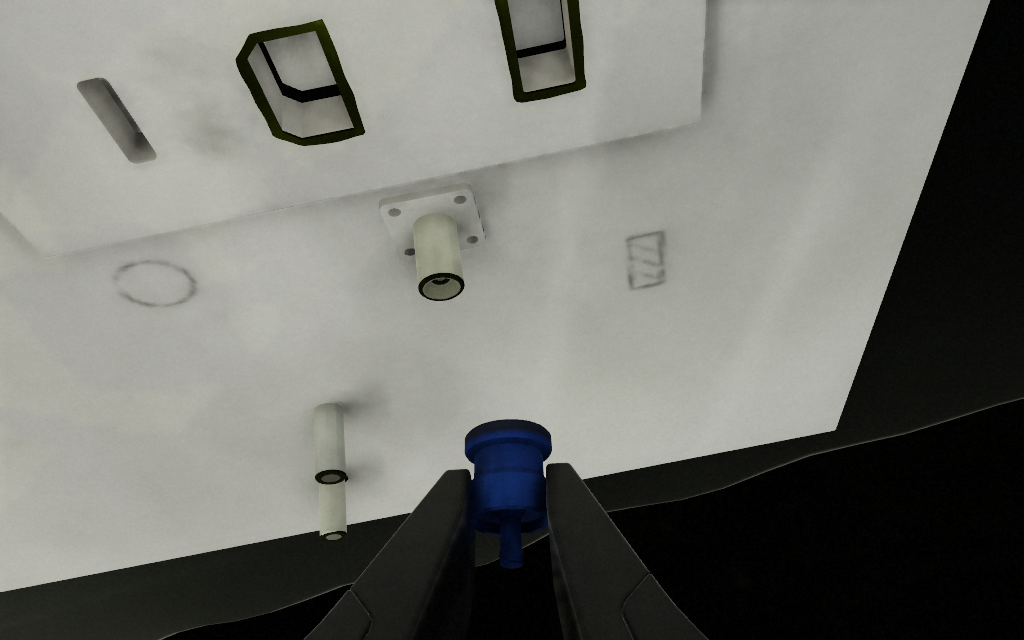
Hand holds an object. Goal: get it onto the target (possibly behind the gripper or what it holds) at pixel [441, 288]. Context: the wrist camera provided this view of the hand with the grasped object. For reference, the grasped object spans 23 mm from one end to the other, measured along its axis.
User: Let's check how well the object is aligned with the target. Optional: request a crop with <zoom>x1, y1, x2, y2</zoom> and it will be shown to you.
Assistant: <zoom>230, 100, 740, 610</zoom>
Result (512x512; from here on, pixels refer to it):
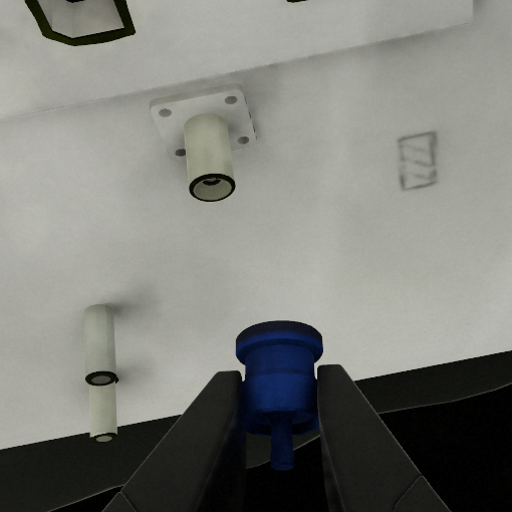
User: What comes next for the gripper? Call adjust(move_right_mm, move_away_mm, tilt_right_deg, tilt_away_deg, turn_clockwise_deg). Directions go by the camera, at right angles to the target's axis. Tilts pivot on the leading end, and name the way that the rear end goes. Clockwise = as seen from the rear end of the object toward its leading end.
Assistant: adjust(-8.0, -4.2, 7, -1, 0)
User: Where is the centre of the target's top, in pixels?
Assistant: (212, 189)
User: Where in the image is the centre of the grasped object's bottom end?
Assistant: (279, 337)
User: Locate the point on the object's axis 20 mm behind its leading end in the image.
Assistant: (281, 451)
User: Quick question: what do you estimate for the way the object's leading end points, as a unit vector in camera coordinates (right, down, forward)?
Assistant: [-0.02, -0.84, 0.54]
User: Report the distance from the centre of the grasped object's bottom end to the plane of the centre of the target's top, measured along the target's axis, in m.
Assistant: 0.030 m
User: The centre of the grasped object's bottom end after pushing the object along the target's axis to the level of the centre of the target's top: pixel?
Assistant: (256, 196)
